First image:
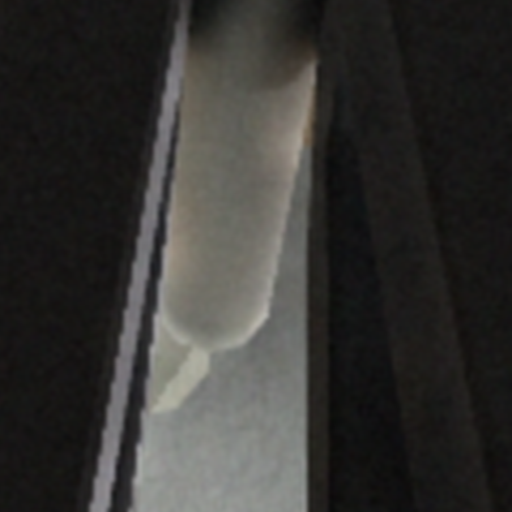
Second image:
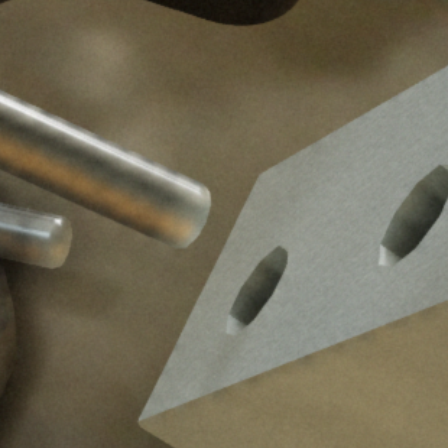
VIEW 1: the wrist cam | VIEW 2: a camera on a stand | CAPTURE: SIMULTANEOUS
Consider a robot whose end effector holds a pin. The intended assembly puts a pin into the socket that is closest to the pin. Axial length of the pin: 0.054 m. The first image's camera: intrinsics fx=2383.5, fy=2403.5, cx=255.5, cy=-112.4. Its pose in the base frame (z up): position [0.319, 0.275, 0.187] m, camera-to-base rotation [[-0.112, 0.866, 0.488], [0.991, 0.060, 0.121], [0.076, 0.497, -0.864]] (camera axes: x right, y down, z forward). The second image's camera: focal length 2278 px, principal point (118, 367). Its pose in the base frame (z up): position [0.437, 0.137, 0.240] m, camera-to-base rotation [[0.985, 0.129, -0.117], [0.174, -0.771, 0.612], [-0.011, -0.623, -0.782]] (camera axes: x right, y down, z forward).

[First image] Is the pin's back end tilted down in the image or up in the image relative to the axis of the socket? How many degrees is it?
1 deg up

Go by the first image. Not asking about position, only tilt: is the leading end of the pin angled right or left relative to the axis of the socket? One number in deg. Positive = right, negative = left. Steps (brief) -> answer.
Leading end at (210, 304)
30 mm back along its center line: (239, 100)
If it were straight, that would be at (334, 117)
The difference has a component of 92.5 px left
At about 18.45 px/mm, that's 92.5 / 18.45 = 5.0 mm
Its back end leans asin(5.0 / 30) = 10° that way, so its leading end points right
So: 10

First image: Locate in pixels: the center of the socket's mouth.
(133, 336)

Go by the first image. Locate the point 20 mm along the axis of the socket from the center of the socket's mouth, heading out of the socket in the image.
(197, 229)

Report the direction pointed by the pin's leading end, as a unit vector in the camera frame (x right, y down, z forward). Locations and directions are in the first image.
[-0.07, 0.50, 0.86]

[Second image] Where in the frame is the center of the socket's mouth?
(257, 290)

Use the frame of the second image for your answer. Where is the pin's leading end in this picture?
(198, 220)

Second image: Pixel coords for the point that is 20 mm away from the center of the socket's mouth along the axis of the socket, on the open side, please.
(94, 186)

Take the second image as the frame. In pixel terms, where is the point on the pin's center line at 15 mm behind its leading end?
(68, 161)

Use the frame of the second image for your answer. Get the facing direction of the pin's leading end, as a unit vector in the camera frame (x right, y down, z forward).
[0.87, 0.37, 0.33]

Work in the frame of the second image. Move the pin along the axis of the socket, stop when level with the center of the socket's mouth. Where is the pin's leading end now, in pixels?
(266, 264)

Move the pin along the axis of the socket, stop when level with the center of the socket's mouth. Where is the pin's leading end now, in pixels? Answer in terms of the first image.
(182, 346)

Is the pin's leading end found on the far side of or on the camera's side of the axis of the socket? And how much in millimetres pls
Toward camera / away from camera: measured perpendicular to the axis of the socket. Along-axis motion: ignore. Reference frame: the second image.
2.1 mm to the far side

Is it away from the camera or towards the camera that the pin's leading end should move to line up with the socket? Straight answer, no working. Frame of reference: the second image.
towards

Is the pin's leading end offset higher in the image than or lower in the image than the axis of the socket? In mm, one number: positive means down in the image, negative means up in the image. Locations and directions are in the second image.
-2.7

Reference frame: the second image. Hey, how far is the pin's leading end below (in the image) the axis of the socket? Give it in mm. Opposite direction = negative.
-2.7
